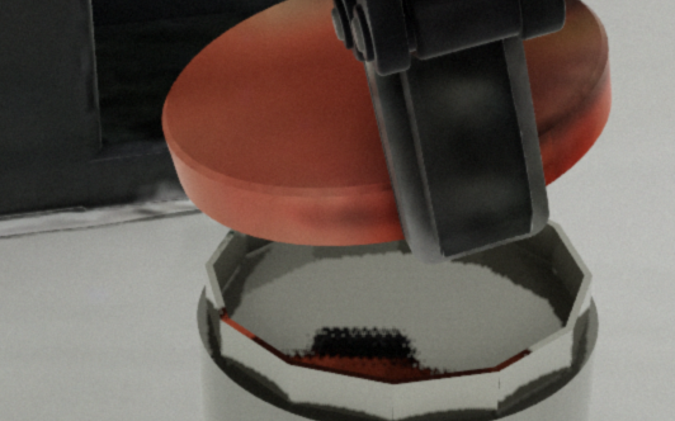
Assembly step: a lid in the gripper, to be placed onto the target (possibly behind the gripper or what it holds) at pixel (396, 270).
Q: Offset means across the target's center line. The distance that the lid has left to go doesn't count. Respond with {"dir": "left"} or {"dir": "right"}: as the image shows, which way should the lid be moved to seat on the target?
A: {"dir": "right"}
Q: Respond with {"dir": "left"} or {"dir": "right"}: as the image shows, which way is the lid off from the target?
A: {"dir": "left"}
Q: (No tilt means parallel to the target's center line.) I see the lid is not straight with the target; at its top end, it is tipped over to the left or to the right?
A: It is tipped to the left.
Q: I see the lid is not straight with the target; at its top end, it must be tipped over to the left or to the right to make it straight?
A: It must be tipped to the right.
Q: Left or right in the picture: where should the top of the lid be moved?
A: Right
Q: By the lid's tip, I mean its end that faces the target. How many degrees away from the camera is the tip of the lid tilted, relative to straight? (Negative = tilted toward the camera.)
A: 2°
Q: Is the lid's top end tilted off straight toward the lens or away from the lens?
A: Toward the lens, 2 degrees.
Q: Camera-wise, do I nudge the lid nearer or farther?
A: nearer
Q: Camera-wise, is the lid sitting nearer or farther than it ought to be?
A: farther
